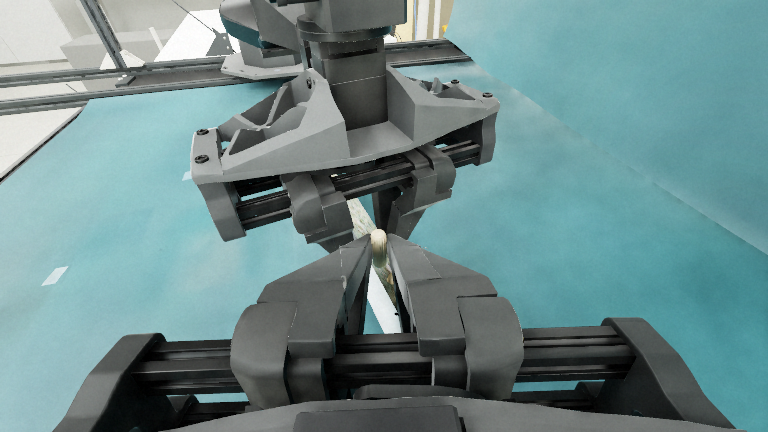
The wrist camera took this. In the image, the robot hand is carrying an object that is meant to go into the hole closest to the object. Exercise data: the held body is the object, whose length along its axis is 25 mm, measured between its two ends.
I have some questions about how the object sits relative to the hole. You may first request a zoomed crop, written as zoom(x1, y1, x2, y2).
zoom(320, 200, 420, 300)
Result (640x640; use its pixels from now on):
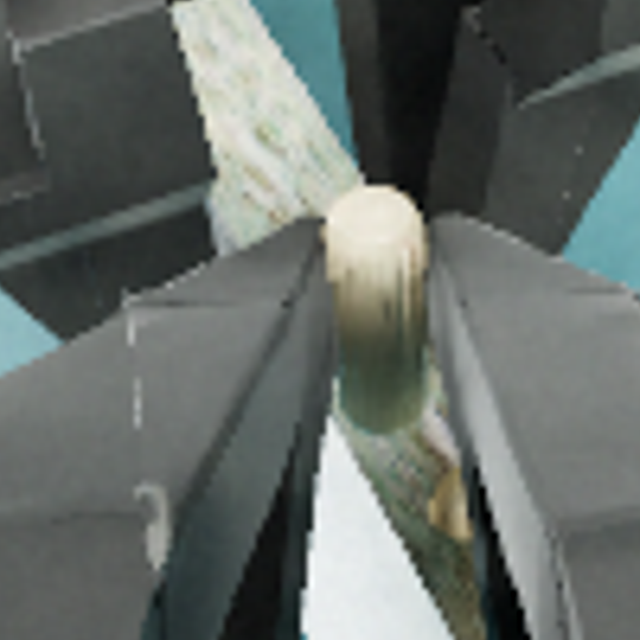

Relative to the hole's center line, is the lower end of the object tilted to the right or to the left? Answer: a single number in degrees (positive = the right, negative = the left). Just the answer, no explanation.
0

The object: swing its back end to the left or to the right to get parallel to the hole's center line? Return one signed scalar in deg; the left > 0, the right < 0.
0

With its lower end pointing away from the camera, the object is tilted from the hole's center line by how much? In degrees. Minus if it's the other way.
1

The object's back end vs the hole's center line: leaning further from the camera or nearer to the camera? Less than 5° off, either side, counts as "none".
none

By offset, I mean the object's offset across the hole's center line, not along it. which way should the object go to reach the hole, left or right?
right

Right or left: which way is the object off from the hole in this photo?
It's off to the left.

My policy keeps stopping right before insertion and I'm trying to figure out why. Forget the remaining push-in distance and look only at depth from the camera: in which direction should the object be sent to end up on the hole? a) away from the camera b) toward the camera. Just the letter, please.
b

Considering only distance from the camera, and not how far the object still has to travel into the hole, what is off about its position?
It is too far from the camera
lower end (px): (383, 411)
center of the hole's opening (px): (473, 501)
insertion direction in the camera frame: [0.02, 0.75, 0.66]
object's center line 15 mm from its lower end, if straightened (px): (378, 292)
